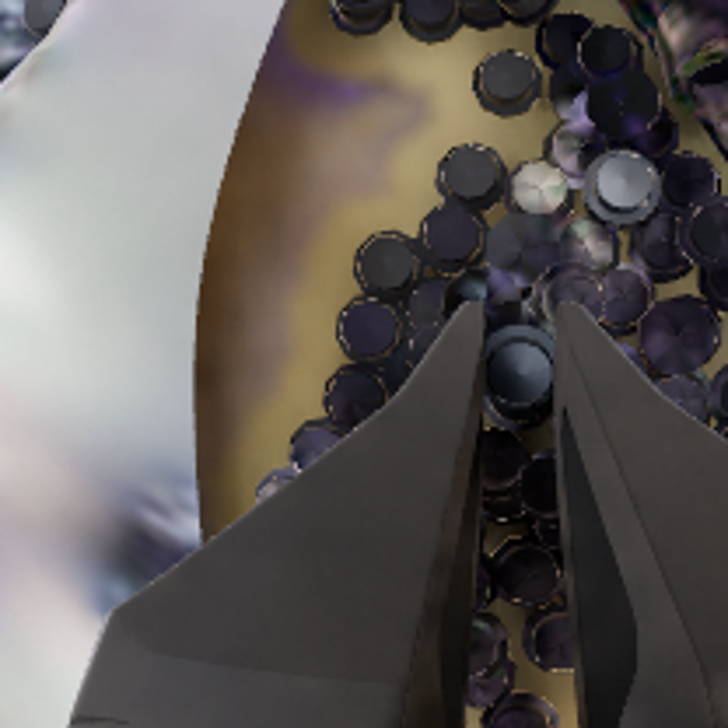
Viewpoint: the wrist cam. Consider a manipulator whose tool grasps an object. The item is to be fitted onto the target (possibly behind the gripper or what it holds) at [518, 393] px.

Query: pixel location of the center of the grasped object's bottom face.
(518,366)

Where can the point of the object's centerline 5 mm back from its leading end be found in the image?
(519,374)

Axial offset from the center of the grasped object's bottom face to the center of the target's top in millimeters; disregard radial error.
Can't tell exactly from nearly end-on: about 4 to 18 mm. A look from the side would settle it.

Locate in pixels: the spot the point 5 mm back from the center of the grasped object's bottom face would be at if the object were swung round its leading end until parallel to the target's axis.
(518,364)

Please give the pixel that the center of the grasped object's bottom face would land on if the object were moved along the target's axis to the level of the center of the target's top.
(519,368)

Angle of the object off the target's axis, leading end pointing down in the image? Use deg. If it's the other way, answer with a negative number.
-16

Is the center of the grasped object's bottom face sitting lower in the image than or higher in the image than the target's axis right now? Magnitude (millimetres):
higher, 4.2 mm

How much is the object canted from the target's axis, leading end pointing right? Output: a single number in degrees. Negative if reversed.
-2
